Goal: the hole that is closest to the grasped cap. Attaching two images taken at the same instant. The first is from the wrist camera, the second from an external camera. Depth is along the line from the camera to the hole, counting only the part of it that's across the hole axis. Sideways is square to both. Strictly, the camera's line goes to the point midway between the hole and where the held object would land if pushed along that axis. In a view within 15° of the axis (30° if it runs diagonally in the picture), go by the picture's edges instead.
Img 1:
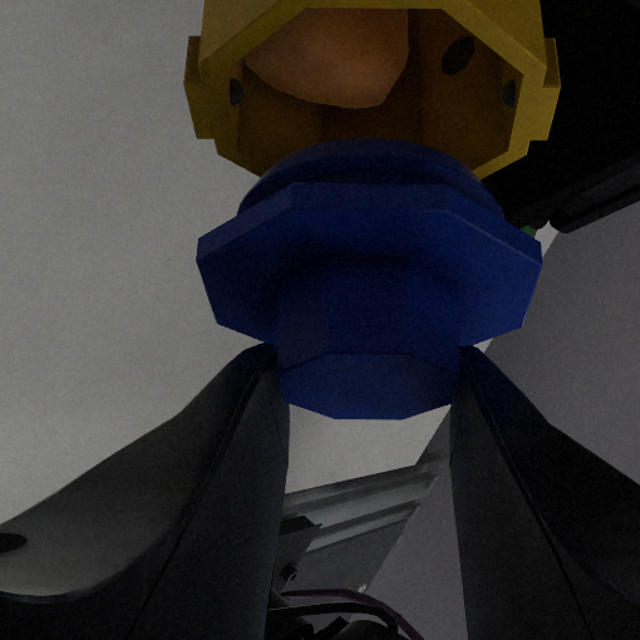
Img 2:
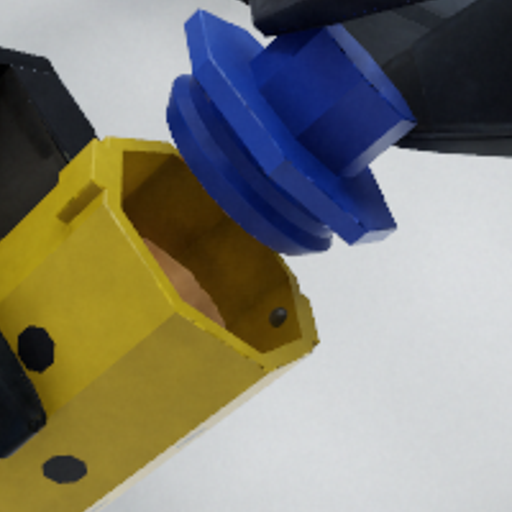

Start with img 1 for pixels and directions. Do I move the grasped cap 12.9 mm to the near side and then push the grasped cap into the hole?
No. Tilt the grasped cap's tail end 2° to the near side, pivoting on its leading end. Then make that move, and slide it straight in.
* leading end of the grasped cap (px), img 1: [371, 206]
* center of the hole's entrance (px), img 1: [372, 113]
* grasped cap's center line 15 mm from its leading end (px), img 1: [369, 297]
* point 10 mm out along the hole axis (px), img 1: [372, 172]
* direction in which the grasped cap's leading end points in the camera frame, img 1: [0.00, -0.89, 0.45]
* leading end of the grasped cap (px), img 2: [237, 178]
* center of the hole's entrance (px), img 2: [214, 246]
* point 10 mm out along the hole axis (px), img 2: [258, 209]
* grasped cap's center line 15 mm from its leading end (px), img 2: [302, 120]
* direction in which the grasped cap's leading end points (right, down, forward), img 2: [-0.72, 0.60, 0.36]
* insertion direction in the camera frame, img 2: [-0.71, 0.59, 0.39]
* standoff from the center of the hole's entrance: 6.9 mm
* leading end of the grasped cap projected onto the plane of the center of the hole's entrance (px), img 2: [210, 202]
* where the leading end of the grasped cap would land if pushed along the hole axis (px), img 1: [370, 169]
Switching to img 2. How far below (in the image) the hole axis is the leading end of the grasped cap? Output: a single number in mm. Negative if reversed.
-6.2
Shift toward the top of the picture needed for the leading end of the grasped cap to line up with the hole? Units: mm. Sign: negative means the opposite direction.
-6.2
